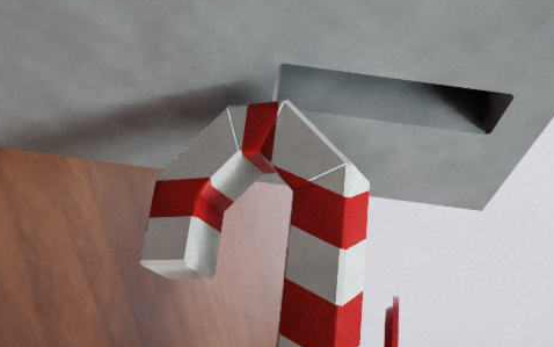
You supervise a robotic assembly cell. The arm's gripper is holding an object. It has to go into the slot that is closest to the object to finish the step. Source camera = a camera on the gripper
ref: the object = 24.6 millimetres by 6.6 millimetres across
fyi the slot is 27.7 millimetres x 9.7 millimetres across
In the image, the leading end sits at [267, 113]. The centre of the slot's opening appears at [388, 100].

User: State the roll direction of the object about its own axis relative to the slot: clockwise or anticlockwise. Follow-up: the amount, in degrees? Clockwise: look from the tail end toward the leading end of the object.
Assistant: anticlockwise, 29°
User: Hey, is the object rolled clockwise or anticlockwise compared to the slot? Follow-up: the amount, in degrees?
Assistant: anticlockwise, 29°
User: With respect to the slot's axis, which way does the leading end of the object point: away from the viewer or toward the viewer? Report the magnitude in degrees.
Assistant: toward, 6°
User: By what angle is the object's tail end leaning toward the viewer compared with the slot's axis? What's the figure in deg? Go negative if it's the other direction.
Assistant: -6
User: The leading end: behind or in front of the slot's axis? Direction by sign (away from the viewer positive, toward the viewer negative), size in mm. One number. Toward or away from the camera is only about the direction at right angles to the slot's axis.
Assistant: 0.0
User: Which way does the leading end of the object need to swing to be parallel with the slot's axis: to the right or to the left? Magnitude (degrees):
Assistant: 0°
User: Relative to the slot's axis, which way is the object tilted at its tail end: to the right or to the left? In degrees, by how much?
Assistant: 0°
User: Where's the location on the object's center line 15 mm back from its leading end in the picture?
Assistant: [252, 235]
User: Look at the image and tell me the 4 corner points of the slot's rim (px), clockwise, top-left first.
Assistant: [278, 62], [515, 94], [489, 135], [271, 106]
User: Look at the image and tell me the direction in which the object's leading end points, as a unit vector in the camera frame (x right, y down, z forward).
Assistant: [0.11, -0.88, 0.46]
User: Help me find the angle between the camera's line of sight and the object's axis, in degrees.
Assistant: 65°
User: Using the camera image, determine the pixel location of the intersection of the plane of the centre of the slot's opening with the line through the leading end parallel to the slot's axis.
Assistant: [270, 91]
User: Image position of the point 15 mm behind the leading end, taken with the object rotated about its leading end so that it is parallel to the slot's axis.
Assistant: [252, 230]
